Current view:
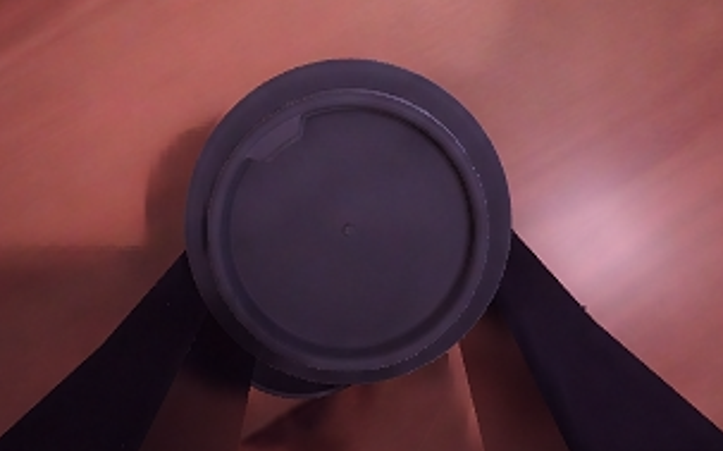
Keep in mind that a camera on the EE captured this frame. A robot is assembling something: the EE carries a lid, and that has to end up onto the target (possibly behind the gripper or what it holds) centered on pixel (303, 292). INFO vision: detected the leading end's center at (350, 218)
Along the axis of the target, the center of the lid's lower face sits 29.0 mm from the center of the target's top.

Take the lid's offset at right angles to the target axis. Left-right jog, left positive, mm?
7.4 mm

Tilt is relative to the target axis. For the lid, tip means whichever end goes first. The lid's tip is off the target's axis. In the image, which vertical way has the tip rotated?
Up

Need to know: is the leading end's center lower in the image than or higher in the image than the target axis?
higher

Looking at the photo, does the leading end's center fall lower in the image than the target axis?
no
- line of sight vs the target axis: 6.9°
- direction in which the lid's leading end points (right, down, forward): [-0.05, -0.04, 1.00]
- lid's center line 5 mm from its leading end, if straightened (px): (349, 218)
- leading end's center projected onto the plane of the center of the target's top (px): (353, 218)
